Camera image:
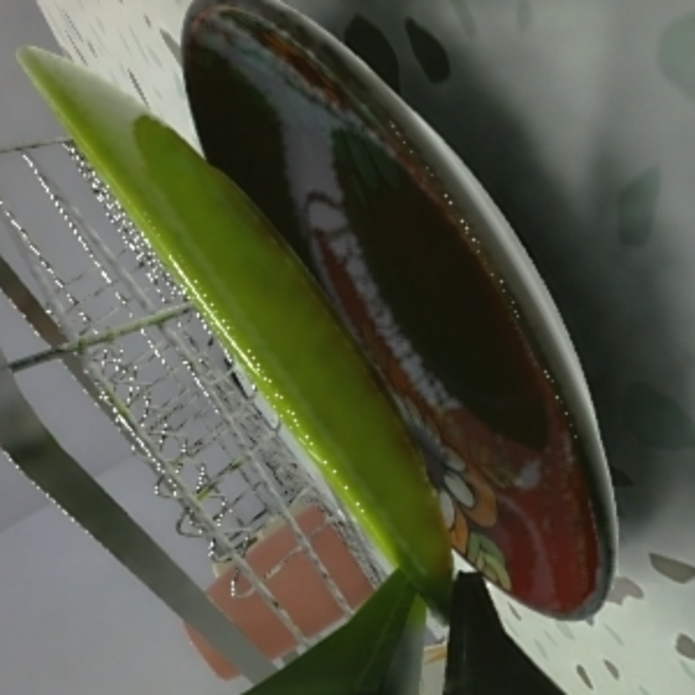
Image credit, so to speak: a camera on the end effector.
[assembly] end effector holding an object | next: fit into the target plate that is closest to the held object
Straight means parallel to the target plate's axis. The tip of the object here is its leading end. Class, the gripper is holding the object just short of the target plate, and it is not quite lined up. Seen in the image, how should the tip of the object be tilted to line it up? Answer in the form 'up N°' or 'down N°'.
down 3°
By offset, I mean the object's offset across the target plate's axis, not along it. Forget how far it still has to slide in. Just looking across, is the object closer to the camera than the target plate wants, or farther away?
farther away
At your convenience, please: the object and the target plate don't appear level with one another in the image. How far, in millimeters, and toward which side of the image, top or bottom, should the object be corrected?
Toward the bottom, 12.2 mm
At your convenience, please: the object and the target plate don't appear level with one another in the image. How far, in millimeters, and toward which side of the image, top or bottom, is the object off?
Toward the top, 12.2 mm
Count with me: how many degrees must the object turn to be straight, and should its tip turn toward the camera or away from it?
5 degrees, away from the camera.
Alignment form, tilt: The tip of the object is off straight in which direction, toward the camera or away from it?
The tip is off straight by 5° toward the camera.
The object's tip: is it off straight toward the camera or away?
Toward, by 5°.
